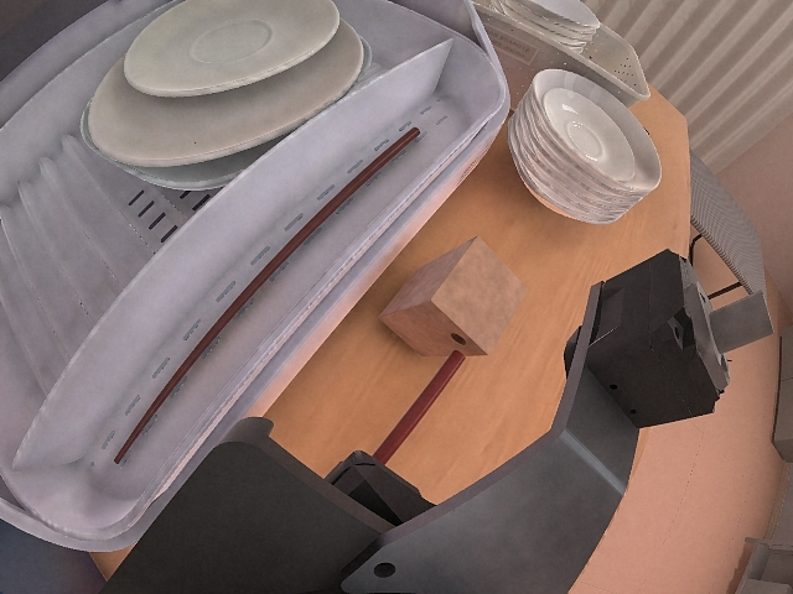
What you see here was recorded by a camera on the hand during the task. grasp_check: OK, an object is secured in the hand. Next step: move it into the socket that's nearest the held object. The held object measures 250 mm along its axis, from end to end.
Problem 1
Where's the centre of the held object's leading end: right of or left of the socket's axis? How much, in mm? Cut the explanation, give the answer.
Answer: right, 4.1 mm
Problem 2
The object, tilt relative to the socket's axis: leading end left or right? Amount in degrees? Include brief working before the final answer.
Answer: Leading end at (459, 354)
50 mm back along its center line: (387, 449)
If it were straight, that would be at (390, 452)
The difference has a component of 4.2 px left
At about 2.51 px/mm, that's 4.2 / 2.51 = 1.7 mm
Its tail end leans asin(1.7 / 50) = 2° that way, so its leading end points right
=> right, 2°
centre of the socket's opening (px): (458, 339)
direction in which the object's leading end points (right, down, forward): [0.61, -0.72, 0.34]
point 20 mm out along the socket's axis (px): (432, 376)
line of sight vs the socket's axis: 69°
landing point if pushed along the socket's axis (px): (465, 345)
